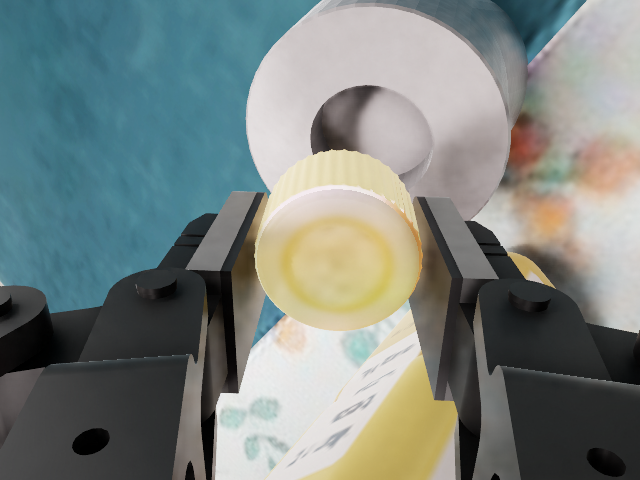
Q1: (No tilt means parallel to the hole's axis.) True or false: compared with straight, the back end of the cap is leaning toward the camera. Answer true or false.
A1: true

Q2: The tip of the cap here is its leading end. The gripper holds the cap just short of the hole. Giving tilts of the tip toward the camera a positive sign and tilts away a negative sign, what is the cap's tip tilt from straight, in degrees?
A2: -13°

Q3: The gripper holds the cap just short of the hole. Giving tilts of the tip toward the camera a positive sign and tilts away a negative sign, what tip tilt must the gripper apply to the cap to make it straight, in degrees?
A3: +13°

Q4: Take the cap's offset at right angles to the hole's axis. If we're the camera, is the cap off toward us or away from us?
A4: away from us

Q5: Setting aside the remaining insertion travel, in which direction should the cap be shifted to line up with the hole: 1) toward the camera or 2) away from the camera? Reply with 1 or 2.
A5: 1

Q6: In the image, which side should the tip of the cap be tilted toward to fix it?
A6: Right
